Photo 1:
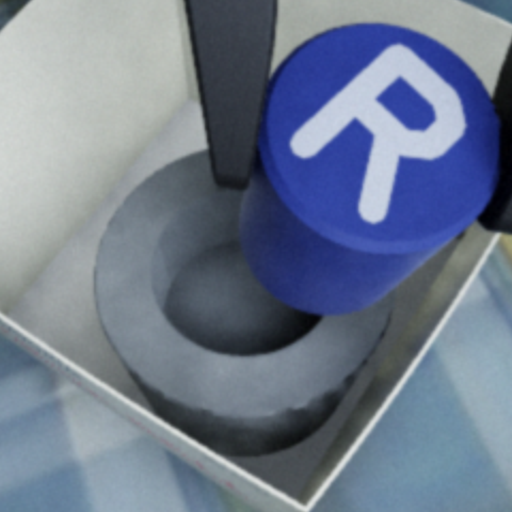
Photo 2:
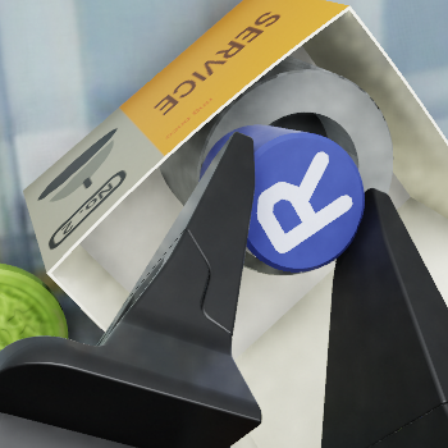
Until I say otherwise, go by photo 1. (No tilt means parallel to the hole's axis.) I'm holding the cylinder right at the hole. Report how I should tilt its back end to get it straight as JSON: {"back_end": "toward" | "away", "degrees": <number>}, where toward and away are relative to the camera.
{"back_end": "away", "degrees": 8}
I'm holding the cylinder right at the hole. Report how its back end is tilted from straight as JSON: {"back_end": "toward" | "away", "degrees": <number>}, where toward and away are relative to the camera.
{"back_end": "toward", "degrees": 8}
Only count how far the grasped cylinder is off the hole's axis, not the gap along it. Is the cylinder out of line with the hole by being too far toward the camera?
No
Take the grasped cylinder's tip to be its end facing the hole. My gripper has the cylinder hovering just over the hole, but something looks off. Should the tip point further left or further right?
Further right.
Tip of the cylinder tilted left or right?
Left
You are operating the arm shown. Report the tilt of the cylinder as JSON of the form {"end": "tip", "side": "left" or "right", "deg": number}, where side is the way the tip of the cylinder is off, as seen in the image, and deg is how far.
{"end": "tip", "side": "left", "deg": 7}
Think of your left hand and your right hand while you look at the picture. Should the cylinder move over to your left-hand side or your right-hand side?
It should move over to the left-hand side.
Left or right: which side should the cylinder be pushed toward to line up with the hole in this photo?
left
